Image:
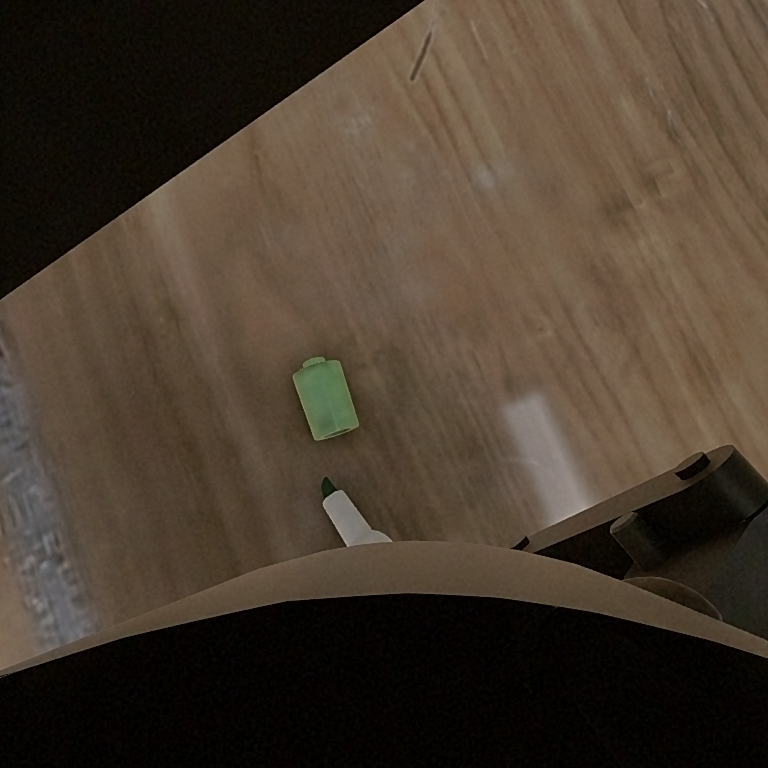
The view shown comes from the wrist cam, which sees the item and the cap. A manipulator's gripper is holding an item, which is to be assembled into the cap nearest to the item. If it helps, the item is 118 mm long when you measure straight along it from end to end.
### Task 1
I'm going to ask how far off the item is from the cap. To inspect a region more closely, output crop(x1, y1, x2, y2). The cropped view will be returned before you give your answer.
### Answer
crop(240, 400, 430, 590)
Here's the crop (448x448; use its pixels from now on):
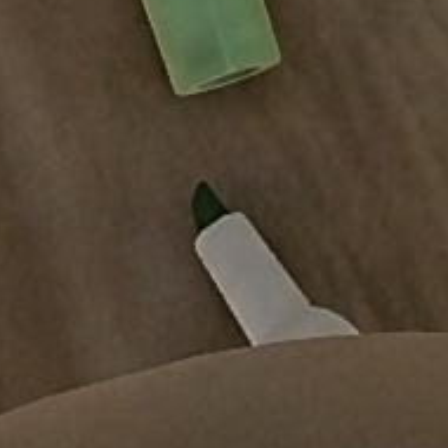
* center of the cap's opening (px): (229, 77)
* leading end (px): (196, 186)
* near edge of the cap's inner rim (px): (229, 74)
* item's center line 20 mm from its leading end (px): (275, 305)
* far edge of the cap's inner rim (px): (229, 81)
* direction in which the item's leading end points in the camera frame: [-0.57, -0.73, 0.37]
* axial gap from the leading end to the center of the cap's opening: 13 mm
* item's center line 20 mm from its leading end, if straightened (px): (241, 326)
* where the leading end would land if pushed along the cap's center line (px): (167, 98)
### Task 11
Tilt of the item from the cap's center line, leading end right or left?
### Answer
left
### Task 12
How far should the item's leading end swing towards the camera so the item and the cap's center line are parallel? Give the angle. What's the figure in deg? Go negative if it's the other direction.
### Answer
+16
